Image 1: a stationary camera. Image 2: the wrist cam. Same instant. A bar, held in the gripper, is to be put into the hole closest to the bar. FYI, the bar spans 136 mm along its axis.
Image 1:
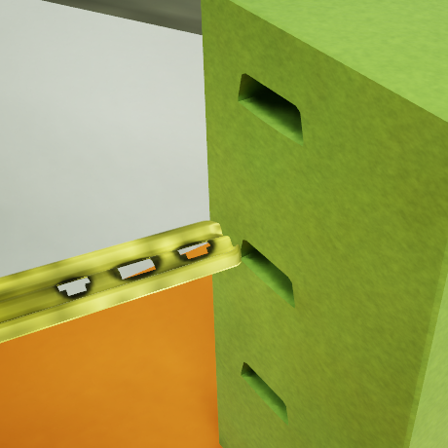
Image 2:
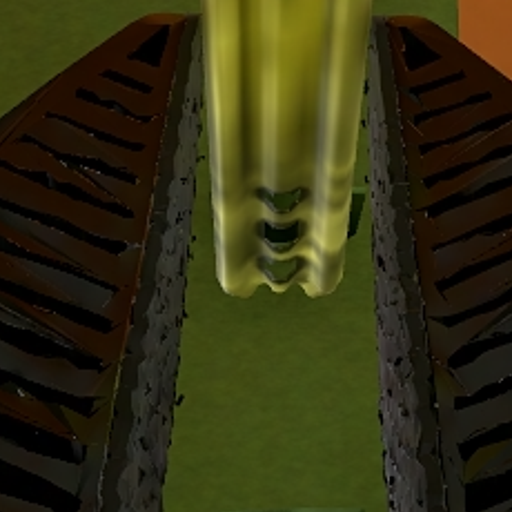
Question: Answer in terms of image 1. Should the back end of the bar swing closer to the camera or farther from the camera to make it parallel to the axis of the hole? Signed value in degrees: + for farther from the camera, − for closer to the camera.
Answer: 0
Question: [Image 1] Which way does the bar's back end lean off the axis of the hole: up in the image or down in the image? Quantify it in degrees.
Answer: 7 deg up
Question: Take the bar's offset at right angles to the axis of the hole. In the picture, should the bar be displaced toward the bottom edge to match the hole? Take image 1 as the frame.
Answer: Yes
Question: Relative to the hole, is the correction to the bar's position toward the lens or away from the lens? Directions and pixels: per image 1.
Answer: Away from the lens
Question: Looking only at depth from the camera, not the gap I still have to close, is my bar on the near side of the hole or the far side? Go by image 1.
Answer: It's on the near side.
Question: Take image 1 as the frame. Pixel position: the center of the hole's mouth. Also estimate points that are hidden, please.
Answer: (266, 271)
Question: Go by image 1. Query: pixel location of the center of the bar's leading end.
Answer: (228, 238)
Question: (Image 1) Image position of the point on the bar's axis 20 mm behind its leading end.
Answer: (123, 269)
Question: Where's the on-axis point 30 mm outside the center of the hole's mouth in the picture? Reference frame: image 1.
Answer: (130, 338)
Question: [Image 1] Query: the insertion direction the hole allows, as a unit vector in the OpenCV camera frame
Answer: [0.76, -0.36, 0.55]
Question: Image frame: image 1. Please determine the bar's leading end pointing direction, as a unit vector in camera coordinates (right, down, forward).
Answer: [0.80, -0.25, 0.54]
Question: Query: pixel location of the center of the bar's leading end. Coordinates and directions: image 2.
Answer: (279, 289)
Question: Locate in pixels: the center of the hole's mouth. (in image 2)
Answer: (286, 214)
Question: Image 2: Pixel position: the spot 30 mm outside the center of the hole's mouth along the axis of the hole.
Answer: (264, 96)
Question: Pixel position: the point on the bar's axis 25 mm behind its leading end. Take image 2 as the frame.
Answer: (281, 211)
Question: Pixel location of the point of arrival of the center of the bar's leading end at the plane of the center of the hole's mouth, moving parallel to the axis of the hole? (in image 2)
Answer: (285, 318)
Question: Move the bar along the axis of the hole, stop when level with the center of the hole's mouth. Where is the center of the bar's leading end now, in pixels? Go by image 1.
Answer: (266, 221)
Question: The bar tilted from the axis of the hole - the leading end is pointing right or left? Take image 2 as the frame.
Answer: left
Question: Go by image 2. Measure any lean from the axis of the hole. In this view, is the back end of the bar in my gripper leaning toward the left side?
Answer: No
